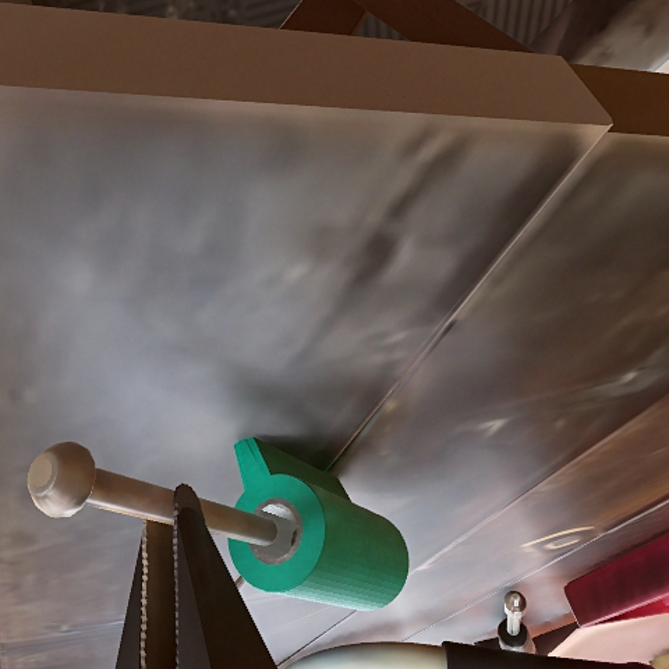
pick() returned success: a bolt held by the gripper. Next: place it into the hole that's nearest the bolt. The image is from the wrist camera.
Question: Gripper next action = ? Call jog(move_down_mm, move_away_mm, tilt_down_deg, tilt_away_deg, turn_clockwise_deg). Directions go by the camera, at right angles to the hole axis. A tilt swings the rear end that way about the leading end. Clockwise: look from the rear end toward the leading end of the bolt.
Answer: jog(-0.6, 0.0, -1, 1, 0)
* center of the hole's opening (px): [274, 530]
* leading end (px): [266, 532]
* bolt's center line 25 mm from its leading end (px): [184, 510]
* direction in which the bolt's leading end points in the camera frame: [0.56, 0.37, 0.74]
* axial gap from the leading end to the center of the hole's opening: 2.3 mm
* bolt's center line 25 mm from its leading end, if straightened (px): [183, 505]
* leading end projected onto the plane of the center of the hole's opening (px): [273, 534]
